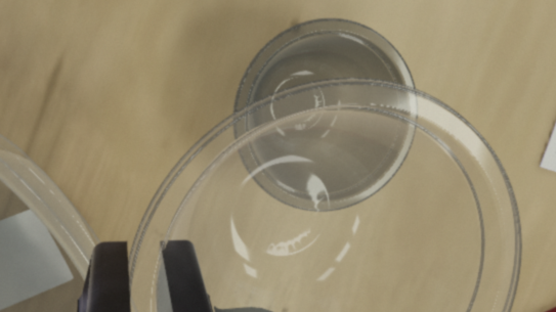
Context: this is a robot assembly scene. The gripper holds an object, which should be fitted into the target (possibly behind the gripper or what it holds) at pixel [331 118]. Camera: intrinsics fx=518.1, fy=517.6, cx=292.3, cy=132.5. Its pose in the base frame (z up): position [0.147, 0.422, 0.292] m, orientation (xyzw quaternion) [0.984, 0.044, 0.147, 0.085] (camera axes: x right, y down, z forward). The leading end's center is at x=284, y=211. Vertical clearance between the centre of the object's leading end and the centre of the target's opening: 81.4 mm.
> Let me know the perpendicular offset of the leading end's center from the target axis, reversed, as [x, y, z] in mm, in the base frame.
[44.6, 21.3, 0.0]
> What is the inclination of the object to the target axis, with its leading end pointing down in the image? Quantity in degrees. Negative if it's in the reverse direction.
-1
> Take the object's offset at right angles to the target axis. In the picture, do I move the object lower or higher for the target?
Move it higher in the picture.
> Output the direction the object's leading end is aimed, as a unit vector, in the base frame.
[0.00, 0.02, -1.00]
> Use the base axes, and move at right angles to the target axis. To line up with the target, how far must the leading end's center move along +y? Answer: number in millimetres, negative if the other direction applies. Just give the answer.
21
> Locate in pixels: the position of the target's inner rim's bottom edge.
x=330, y=201
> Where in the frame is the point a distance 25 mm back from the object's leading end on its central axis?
x=307, y=241
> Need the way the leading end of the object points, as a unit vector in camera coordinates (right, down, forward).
[-0.28, -0.20, 0.94]
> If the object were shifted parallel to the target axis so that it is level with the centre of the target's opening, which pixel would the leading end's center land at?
x=238, y=156
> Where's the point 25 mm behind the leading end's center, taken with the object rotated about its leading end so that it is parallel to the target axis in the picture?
x=307, y=239
